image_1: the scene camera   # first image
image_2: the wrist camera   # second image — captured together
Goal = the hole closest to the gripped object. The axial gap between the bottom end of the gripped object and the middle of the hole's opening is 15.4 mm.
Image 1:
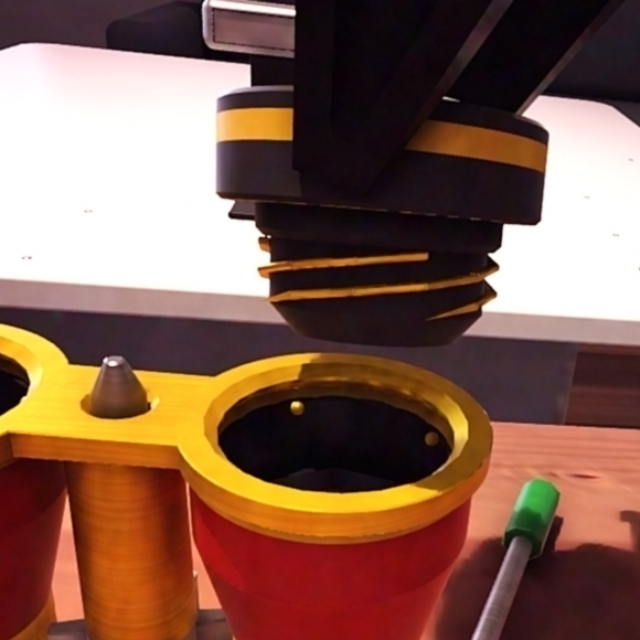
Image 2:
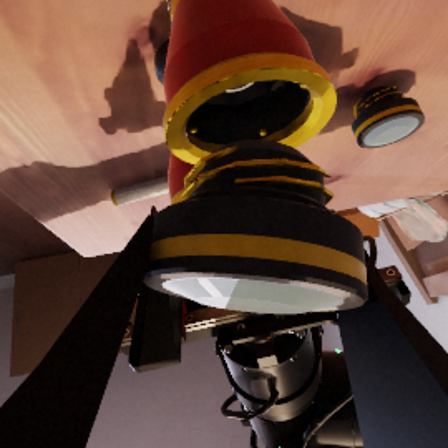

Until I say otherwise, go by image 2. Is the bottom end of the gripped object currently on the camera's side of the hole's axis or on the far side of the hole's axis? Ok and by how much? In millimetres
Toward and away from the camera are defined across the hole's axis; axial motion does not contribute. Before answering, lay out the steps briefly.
Image 2: leading end at (258, 164), hole at (251, 127)
Image 1: leading end at (375, 335), hole at (339, 419)
Let g be the gap along the axis, d the offset away from image 2's camera, and s the offset to the right in image 2
s ≈ -0.9 mm
In image 2 it looks 10.4 mm out along the axis: 0.87 g + 0.5 d = 10.4
In image 1 it looks 5.6 mm across the axis (right is positive): -0.98 d + 0.21 s = 5.6
Solving: g = 15.3 mm, d = -5.9 mm
Answer: Camera's side, 5.9 mm
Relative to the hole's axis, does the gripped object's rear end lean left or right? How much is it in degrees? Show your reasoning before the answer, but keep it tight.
Leading end at (258, 164)
30 mm back along its center line: (252, 274)
If it were straight, that would be at (288, 272)
The difference has a component of 34.9 px left
At about 4.11 px/mm, that's 34.9 / 4.11 = 8.5 mm
Its rear end leans asin(8.5 / 30) = 16° that way, so its leading end points right
Answer: Left, 16°
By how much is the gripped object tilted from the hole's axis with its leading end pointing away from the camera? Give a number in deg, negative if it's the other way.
4
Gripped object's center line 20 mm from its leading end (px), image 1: (382, 213)
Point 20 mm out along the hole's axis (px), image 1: (342, 312)
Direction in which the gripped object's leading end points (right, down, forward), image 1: [-0.08, 0.97, 0.22]
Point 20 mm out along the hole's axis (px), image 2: (267, 185)
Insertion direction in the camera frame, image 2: [-0.20, -0.88, 0.44]
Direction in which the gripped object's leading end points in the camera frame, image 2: [0.10, -0.88, 0.46]
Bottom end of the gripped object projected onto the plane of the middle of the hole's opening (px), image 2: (246, 118)
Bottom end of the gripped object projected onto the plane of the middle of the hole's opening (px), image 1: (371, 414)
